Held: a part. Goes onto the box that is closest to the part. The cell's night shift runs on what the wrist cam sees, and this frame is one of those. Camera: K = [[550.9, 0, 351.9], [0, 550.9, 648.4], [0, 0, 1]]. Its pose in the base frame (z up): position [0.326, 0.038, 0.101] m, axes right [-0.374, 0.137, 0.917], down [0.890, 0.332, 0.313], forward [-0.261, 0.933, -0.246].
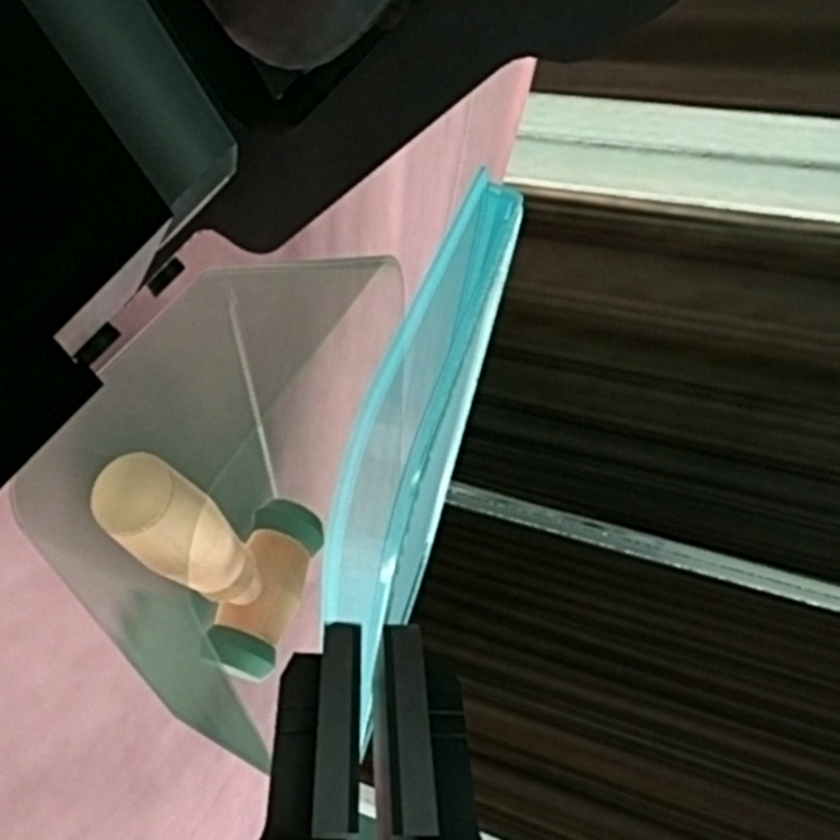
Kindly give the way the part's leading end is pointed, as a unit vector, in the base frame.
[0.07, -0.13, -0.99]
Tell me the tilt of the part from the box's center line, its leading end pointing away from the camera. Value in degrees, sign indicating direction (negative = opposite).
-8.3
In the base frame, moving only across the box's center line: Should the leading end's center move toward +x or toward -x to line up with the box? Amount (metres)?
+x, 0.0123 m
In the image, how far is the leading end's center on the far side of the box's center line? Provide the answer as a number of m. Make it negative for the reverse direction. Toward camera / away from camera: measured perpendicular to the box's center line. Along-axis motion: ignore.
-0.0004
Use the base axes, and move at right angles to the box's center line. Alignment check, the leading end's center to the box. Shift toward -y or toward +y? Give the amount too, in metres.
+y, 0.0063 m
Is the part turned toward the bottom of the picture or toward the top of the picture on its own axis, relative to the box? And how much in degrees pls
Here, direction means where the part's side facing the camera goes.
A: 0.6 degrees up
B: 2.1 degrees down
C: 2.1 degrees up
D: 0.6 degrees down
C
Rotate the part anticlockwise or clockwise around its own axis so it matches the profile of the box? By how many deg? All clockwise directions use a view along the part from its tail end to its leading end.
anticlockwise, 2.1 degrees
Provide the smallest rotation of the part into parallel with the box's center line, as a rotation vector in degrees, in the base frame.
[7, 4, 0]
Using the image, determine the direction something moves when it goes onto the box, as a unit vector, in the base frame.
[0.00, 0.00, -1.00]
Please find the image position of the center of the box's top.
[335, 571]
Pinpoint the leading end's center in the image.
[387, 536]
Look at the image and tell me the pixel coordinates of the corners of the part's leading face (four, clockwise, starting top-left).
[494, 138], [404, 552], [317, 796], [324, 474]
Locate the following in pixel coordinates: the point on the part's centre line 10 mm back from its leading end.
[421, 545]
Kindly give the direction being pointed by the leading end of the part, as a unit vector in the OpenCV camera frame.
[-0.95, -0.29, 0.11]
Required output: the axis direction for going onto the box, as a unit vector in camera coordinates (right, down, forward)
[-0.92, -0.31, 0.25]
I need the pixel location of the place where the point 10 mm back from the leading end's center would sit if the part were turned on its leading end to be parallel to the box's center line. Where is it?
[421, 545]
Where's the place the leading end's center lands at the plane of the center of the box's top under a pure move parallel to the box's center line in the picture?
[348, 525]
